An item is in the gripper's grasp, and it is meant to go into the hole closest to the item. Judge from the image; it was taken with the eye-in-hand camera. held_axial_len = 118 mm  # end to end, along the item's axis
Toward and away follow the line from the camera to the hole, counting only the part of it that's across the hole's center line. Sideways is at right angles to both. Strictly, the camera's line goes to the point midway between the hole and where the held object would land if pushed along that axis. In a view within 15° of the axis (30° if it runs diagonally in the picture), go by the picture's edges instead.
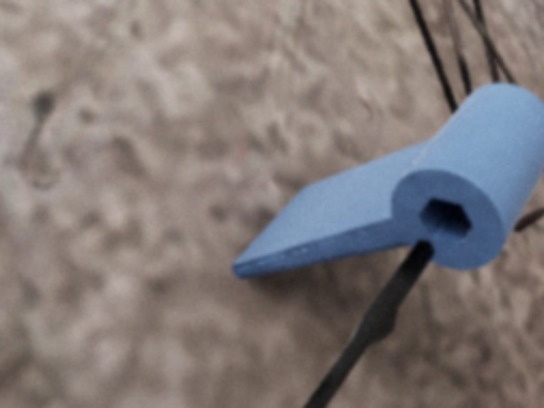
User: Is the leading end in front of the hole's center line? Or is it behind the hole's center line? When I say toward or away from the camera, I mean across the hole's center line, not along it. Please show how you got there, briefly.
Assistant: Leading end at (428, 245), hole at (445, 221)
Gap along the axis ≈ 2.5 mm
Pushed straight in, it lands at (434, 236)
Its miss has a component of 19.2 px away from the viewer
Scale that way ≈ 4.31 px/mm
Offset = 19.2 / 4.31 = 4.5 mm
Final answer: behind
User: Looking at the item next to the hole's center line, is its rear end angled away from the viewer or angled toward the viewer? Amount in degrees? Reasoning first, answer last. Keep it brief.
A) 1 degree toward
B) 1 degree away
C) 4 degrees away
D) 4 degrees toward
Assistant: If it were straight, the item would be seen about 46° from end-on
It's seen about 42° from end-on
Its rear end leans 46 - 42 = 4° toward the viewer, so its leading end points away from the viewer
Final answer: D
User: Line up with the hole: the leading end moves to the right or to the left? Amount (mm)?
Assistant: 0.2 mm right
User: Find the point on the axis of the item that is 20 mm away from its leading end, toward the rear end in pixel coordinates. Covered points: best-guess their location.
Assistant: (374, 321)
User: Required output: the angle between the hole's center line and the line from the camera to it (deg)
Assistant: 43
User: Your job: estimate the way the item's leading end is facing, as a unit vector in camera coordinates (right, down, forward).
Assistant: [0.42, -0.63, 0.65]
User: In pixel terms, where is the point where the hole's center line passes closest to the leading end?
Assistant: (440, 230)
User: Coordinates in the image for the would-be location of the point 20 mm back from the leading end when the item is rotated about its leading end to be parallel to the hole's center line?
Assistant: (373, 327)
